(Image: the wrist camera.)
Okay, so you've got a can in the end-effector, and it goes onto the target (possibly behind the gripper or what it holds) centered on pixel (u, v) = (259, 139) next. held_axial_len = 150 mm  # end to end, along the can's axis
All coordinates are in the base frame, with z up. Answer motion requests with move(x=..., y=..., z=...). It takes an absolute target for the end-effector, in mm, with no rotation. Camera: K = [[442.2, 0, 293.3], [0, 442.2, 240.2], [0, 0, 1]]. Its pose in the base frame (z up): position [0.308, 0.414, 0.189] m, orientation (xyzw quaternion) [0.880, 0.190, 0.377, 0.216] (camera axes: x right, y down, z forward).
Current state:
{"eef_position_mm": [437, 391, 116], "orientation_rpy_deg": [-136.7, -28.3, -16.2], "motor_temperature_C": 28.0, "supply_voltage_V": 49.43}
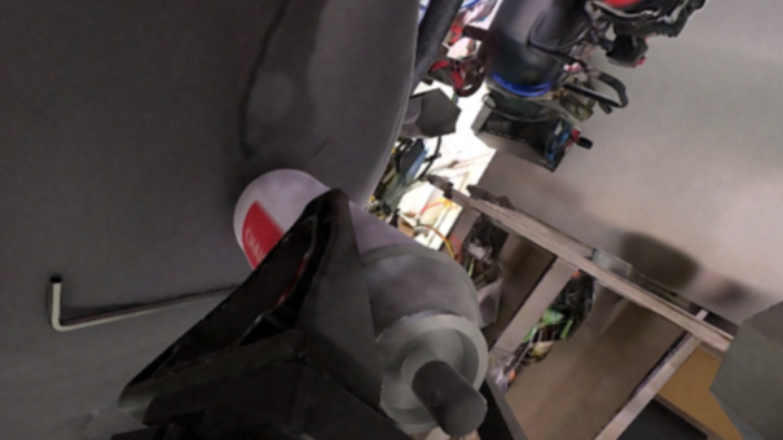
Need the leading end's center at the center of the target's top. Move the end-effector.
move(x=414, y=420, z=97)
